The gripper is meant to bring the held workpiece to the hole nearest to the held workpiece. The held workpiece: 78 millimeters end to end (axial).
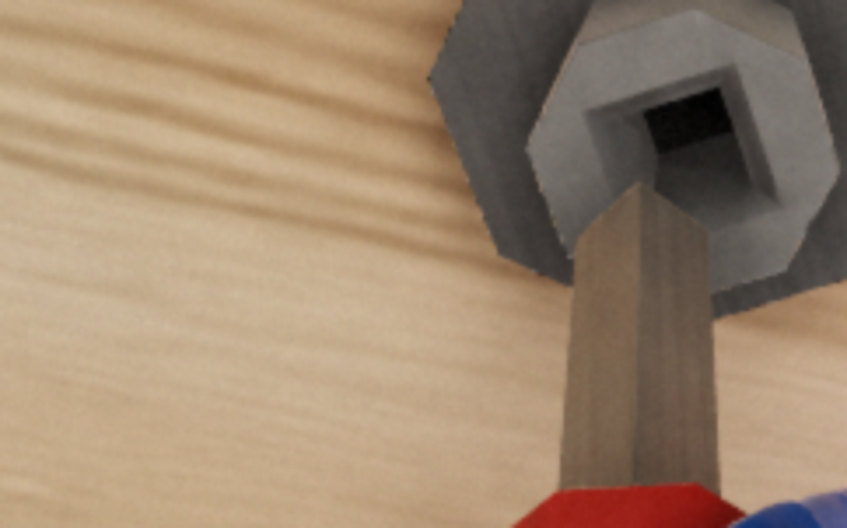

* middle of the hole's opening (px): [683, 160]
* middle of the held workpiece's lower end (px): [643, 221]
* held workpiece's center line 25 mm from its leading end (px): [639, 465]
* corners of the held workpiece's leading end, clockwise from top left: [579, 224], [639, 170], [706, 218], [646, 270]
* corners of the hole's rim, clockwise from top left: [589, 116], [730, 71], [775, 204], [638, 247]
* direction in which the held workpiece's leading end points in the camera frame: [-0.05, -0.56, 0.83]
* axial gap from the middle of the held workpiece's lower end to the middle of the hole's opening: 5.0 mm
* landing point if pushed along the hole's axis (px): [645, 200]
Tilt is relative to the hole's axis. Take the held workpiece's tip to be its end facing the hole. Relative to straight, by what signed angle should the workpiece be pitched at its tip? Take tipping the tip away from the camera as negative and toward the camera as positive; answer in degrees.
-18°
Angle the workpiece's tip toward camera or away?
away
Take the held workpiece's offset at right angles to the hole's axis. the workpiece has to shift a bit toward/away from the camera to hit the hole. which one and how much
toward, 3.8 mm
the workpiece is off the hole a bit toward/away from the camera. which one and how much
away, 3.8 mm
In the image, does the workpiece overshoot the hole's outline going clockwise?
No.
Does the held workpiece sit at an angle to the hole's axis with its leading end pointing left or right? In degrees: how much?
left, 4 deg
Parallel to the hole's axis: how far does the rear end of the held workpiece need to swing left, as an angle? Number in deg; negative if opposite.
4
